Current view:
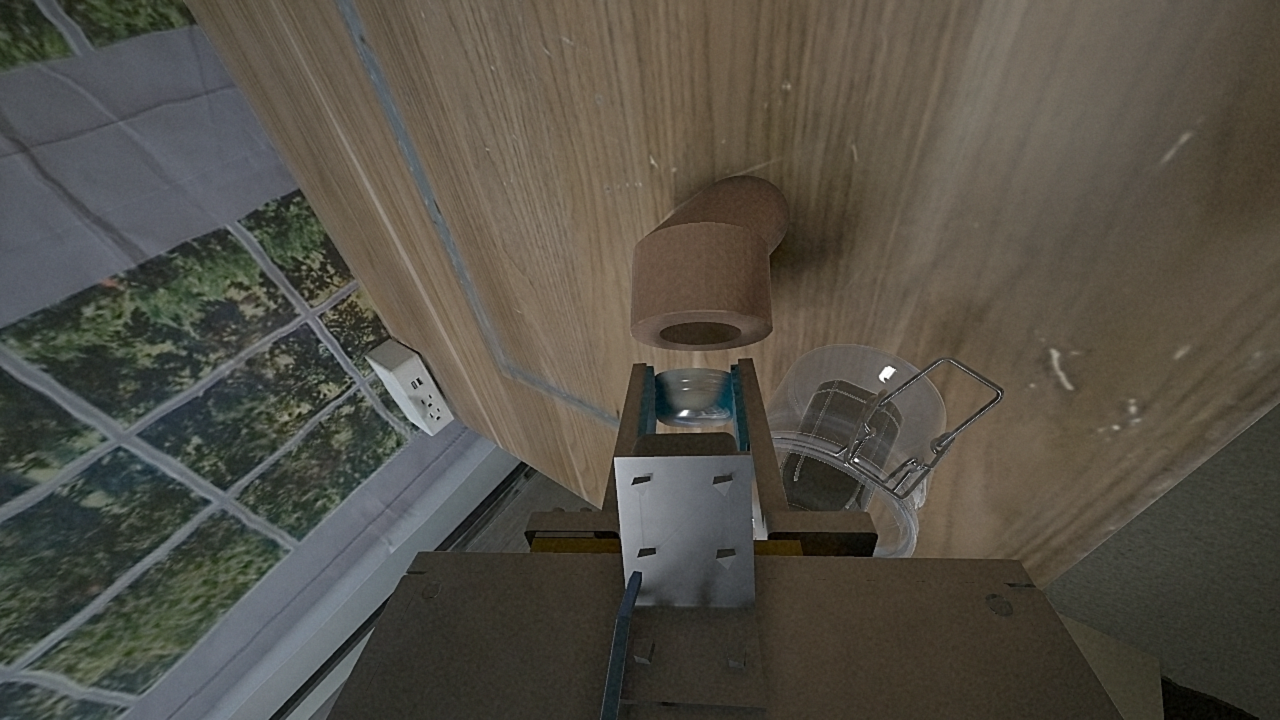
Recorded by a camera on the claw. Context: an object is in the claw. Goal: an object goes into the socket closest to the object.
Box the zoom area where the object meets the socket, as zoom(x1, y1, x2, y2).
zoom(610, 290, 800, 480)
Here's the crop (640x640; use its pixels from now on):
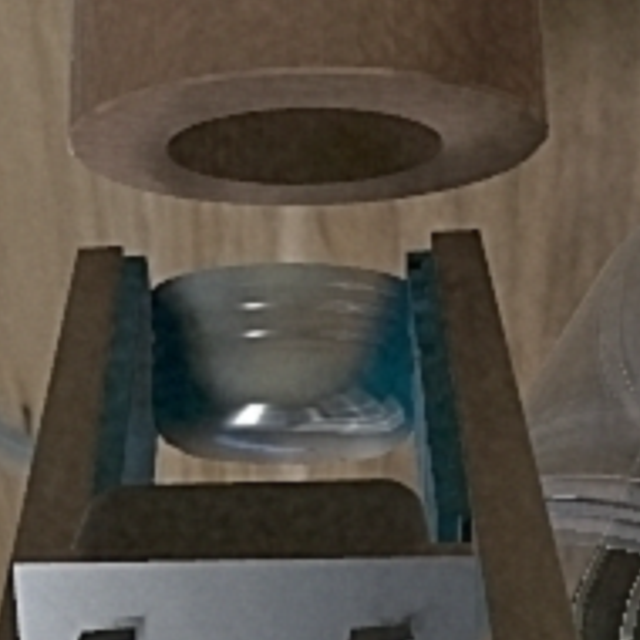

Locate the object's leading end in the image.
(281, 294)

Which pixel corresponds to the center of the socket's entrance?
(303, 149)

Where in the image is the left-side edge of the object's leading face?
(150, 296)

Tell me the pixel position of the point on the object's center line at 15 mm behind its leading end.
(283, 410)

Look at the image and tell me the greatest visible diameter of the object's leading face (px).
264

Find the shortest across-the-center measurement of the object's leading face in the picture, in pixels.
59

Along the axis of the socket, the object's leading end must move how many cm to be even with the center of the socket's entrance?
1.83 cm

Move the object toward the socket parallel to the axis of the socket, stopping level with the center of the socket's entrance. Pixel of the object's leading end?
(279, 157)

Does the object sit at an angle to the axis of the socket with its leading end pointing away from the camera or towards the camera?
away

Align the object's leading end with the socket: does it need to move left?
no

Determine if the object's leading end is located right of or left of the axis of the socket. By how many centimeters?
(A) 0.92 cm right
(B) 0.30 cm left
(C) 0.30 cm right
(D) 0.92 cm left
B

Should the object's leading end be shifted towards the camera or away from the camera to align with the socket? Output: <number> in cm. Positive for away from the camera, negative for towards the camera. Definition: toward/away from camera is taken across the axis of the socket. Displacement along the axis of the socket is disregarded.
-0.35

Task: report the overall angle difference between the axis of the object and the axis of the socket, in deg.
2
